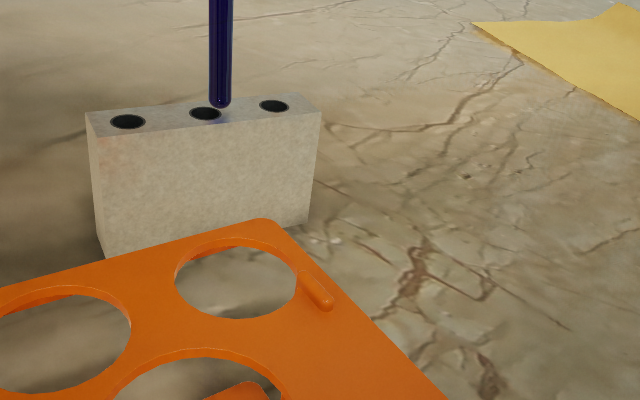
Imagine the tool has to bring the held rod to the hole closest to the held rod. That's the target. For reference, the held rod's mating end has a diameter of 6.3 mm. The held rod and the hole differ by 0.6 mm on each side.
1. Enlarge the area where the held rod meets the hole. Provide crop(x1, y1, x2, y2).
crop(170, 10, 320, 160)
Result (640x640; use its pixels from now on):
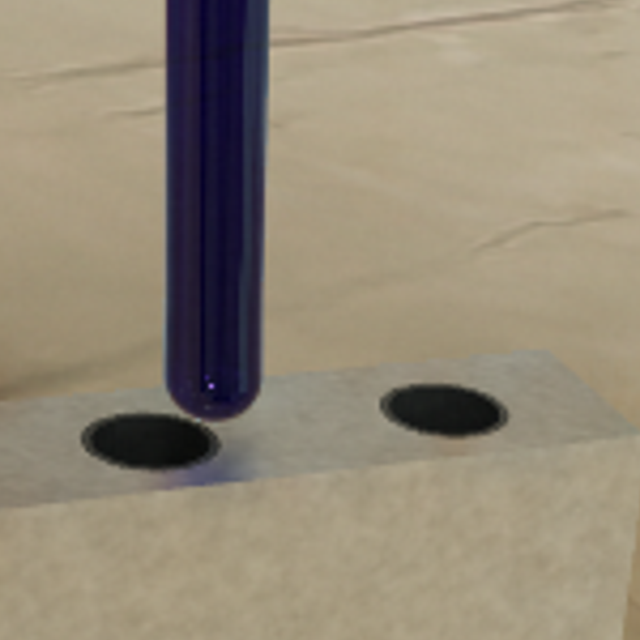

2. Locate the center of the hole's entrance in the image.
(150, 441)

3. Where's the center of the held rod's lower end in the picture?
(212, 417)

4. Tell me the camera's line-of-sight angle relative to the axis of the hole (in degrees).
65°

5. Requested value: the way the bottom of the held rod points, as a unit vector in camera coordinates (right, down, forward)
[-0.10, 0.83, 0.55]

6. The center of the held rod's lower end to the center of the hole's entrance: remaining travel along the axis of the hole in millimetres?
0.9 mm

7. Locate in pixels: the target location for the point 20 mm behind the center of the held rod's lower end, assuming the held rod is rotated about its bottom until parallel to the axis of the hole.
(222, 115)

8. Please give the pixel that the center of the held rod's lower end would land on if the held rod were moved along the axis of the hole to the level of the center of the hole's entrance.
(212, 431)

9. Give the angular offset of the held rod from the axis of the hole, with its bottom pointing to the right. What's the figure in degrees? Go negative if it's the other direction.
1

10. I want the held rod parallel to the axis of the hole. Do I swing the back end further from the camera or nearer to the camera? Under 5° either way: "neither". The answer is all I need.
neither

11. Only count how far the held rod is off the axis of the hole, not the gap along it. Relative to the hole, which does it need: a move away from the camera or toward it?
toward

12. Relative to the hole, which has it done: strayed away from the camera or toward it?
away

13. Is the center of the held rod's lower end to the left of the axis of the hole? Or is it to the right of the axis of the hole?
Right

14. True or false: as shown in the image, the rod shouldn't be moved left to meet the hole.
False
